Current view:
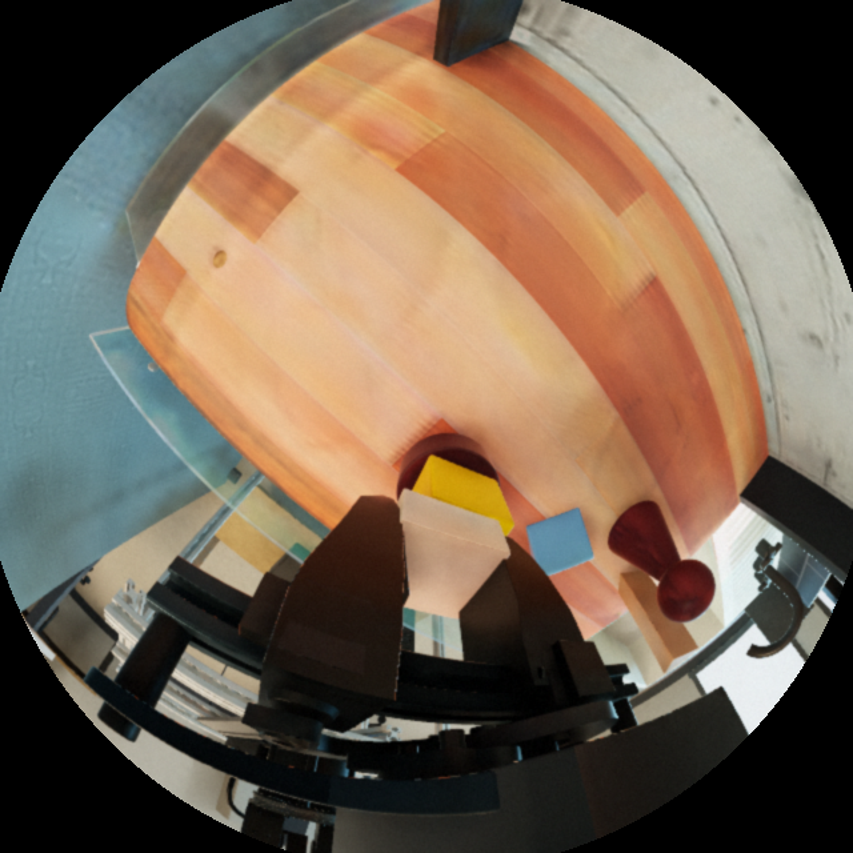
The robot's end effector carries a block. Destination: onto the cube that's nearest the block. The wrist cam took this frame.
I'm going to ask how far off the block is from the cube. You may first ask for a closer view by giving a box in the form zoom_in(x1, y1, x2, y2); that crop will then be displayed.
zoom_in(310, 350, 610, 650)
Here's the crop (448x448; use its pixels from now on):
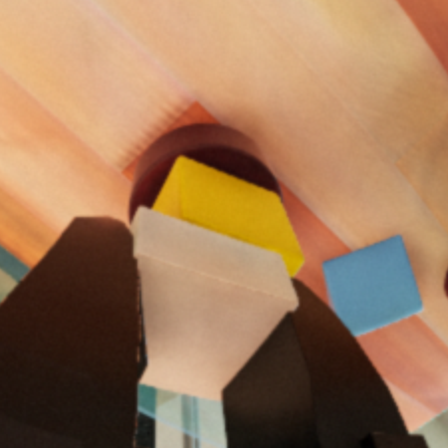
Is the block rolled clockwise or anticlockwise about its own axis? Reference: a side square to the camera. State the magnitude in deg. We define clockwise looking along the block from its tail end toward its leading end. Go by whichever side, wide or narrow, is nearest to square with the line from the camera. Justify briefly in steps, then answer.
Across its leading end, its midline runs from (111, 264) to (246, 306)
Square to the camera, that would run from (107, 290) to (255, 281)
So it's rolled about 27° clockwise
Final answer: Clockwise, 27°
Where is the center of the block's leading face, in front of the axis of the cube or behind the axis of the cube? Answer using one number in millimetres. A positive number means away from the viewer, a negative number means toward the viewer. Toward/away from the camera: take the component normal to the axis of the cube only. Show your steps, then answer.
Leading end at (181, 287), cube at (215, 290)
Gap along the axis ≈ 5.1 mm
Pushed straight on, it lands at (180, 271)
Its miss has a component of 22.6 px toward the viewer
Scale that way ≈ 3.7 px/mm
Offset = 22.6 / 3.7 = 6.1 mm
Final answer: -6.1
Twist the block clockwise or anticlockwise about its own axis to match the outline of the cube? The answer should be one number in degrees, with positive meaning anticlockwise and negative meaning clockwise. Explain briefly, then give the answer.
Across its leading end, its midline runs from (111, 264) to (246, 306)
Matched to the cube, that would run from (111, 263) to (246, 307)
So it's rolled about 1° anticlockwise
Final answer: -1
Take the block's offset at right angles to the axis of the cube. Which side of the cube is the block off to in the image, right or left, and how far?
Left, 6.6 mm
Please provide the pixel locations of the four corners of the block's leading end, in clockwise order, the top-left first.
(139, 203), (282, 253), (214, 351), (87, 314)
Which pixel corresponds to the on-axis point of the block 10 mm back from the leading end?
(183, 323)
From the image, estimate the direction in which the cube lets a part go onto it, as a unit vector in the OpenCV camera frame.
[-0.01, -0.33, 0.94]
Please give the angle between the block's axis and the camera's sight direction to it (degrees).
40°
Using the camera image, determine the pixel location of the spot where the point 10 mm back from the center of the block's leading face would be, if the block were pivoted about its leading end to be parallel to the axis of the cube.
(182, 324)
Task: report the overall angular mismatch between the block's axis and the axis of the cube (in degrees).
1°
